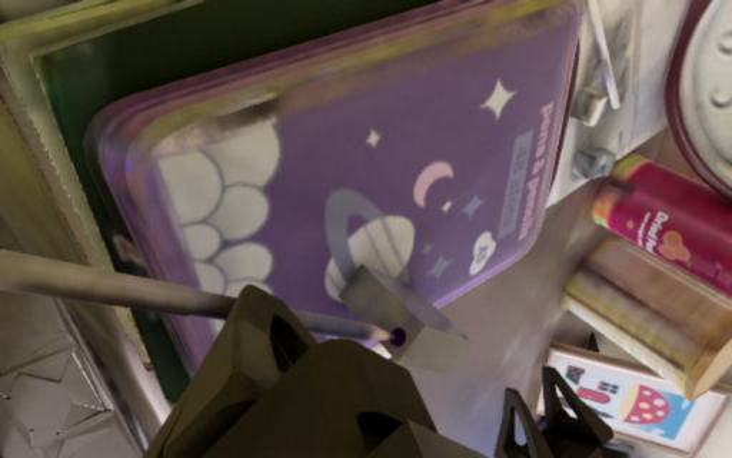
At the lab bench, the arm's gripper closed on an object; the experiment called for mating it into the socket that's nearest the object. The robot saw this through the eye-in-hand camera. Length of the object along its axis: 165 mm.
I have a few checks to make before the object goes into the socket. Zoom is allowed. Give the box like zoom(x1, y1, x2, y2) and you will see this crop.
zoom(320, 270, 470, 420)
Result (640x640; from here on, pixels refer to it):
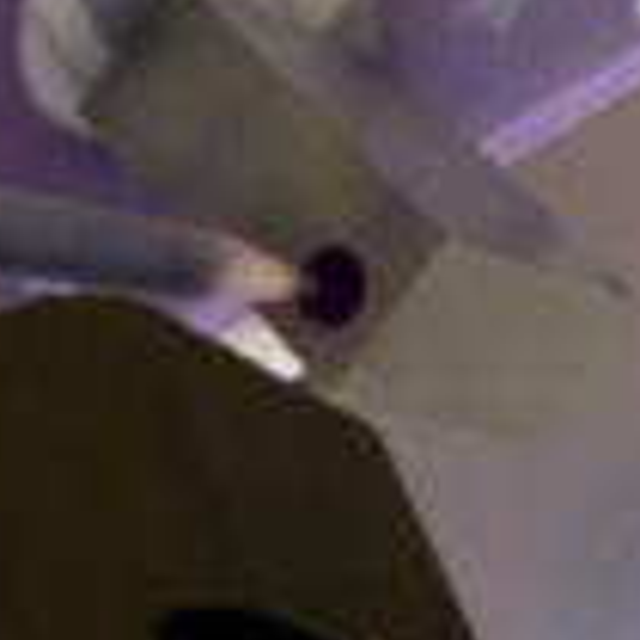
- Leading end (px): (316, 286)
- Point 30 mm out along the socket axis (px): (154, 236)
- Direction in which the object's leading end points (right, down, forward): [0.52, 0.25, 0.82]
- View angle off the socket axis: 35.7°
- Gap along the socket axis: 3 mm
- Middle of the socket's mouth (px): (330, 287)
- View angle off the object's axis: 29.0°
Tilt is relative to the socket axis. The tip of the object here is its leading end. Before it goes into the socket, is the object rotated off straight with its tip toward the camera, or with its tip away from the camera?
It's rotated with its tip away from the camera.
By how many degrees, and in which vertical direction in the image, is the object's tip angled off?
2.9° up
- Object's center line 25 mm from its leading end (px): (190, 264)
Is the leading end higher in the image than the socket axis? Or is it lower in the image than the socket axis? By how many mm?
0 mm
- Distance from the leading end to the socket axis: 0 mm
